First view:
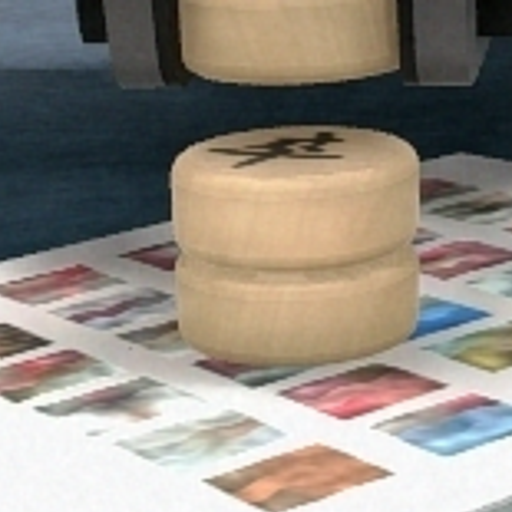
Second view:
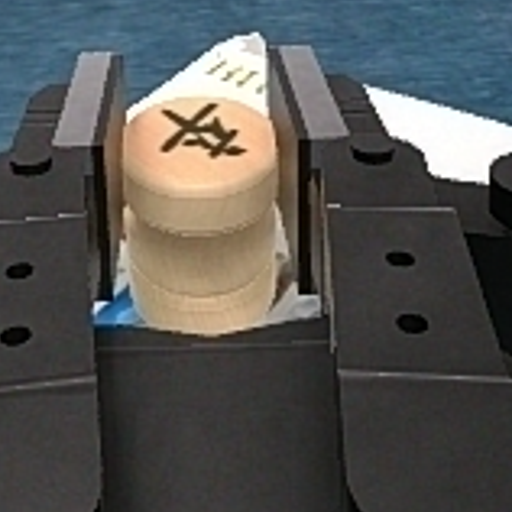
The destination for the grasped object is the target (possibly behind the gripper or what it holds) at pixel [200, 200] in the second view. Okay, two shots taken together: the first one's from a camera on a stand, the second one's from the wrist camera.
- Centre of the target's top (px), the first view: (293, 149)
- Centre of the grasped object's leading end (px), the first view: (303, 63)
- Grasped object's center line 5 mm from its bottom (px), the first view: (301, 14)
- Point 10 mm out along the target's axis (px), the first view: (290, 52)
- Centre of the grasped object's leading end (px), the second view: (200, 186)
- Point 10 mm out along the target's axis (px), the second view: (198, 151)
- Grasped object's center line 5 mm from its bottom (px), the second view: (199, 160)
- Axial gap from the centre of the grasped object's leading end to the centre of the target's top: 7.7 mm
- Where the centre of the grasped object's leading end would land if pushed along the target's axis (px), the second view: (201, 225)
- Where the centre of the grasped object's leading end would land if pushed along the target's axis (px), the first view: (305, 136)
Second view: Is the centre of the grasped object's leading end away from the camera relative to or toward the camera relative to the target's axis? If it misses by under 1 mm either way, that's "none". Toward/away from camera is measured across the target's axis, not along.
Toward
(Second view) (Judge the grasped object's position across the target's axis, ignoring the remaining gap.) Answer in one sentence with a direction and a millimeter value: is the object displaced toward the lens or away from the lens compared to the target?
It is displaced 6.0 mm toward the lens.
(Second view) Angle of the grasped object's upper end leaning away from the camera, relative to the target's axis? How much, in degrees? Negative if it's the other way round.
0.1
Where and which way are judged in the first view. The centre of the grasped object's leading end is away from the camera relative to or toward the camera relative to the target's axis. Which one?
Away
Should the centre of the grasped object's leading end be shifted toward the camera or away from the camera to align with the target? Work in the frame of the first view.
Toward
